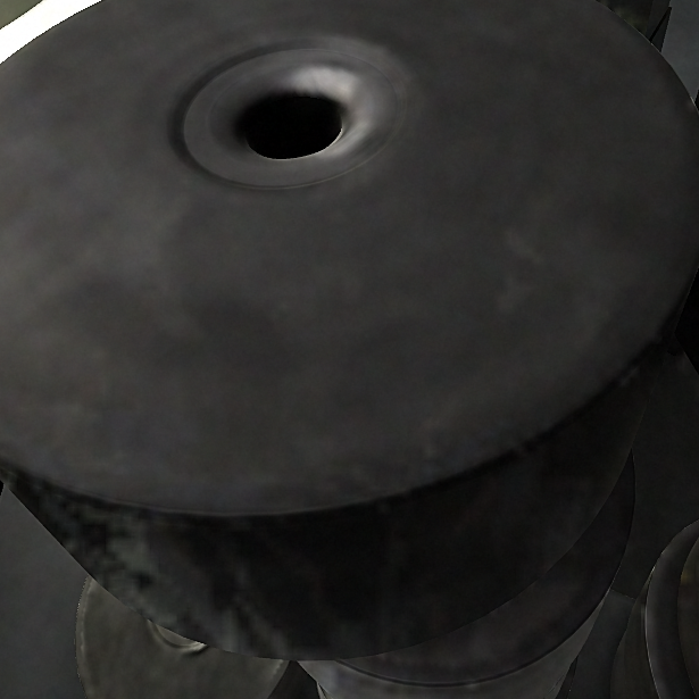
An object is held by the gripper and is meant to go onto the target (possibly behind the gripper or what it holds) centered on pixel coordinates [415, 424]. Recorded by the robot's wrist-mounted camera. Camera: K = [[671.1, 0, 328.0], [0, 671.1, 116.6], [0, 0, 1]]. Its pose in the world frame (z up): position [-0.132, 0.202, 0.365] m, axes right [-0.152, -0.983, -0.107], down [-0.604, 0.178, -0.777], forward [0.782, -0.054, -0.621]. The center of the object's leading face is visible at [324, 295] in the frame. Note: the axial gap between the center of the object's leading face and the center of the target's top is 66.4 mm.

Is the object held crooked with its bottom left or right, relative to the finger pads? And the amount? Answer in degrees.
Left, 3.6°
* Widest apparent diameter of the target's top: 435 px
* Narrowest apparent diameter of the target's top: 406 px
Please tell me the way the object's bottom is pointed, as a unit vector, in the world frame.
[0.00, 0.00, -1.00]
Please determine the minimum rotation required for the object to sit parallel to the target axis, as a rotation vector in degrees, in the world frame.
[0, 0, 0]
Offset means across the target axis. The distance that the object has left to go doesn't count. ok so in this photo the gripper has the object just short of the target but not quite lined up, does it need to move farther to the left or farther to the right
farther to the right
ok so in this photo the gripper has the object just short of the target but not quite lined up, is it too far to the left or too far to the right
too far to the left
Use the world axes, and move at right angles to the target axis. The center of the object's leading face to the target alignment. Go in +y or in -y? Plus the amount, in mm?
-y, 16.1 mm
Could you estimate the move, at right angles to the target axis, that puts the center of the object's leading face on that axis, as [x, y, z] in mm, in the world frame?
[8.3, -16.1, 0.0]
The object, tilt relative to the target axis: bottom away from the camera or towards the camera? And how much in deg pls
Away, 0.2°
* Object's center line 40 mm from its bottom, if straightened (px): [289, 106]
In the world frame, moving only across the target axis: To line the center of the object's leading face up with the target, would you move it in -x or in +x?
+x
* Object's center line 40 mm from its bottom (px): [289, 106]
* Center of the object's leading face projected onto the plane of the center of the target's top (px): [356, 473]
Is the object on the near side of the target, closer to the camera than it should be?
Yes
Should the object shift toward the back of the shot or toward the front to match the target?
Toward the back
